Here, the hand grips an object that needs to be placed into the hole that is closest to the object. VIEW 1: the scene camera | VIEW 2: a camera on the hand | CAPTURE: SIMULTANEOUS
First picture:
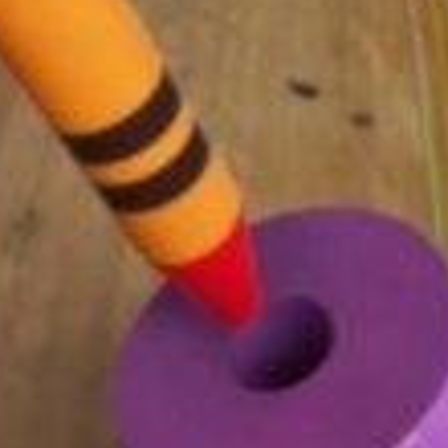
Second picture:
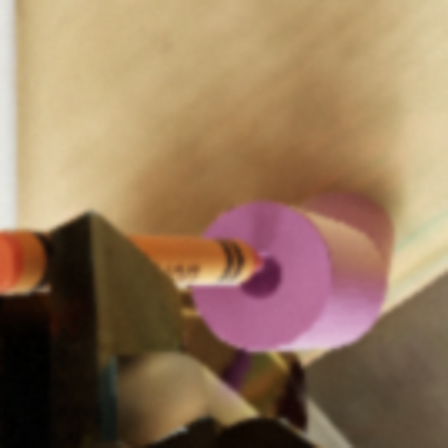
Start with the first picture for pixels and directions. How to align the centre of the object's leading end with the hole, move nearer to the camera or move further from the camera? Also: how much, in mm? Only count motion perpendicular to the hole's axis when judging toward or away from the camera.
2.3 mm nearer
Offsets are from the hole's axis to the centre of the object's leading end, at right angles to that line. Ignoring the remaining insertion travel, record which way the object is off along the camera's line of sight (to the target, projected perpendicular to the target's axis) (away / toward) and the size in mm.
Away, 2.3 mm
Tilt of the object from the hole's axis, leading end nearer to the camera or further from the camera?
Further
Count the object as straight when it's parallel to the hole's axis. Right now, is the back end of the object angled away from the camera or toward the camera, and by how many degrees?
Toward the camera, 4 degrees
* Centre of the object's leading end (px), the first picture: x=242, y=313
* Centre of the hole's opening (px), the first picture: x=279, y=343
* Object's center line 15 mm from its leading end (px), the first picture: x=162, y=180
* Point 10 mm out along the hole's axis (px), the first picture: x=230, y=254
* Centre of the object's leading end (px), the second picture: x=255, y=261
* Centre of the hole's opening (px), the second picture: x=259, y=275
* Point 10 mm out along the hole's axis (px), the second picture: x=242, y=273
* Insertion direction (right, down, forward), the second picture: [0.50, 0.07, 0.86]
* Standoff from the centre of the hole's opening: 2.4 mm
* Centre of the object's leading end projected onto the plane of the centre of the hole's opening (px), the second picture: x=259, y=261
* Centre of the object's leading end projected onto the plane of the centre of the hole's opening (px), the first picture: x=253, y=333
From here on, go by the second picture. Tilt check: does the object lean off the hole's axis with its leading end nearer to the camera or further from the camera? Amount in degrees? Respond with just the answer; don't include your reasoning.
2° nearer
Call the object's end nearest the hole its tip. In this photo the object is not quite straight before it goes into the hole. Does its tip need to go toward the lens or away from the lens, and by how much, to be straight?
Away from the lens, 2°
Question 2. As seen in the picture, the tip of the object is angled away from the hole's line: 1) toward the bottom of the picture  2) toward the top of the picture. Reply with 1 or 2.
2
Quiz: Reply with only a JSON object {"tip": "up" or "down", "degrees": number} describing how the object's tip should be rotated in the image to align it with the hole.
{"tip": "down", "degrees": 3}
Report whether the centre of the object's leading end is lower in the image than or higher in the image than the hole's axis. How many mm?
2.6 mm higher
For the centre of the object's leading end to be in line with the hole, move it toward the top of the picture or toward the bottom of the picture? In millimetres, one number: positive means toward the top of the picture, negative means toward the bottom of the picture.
-2.6
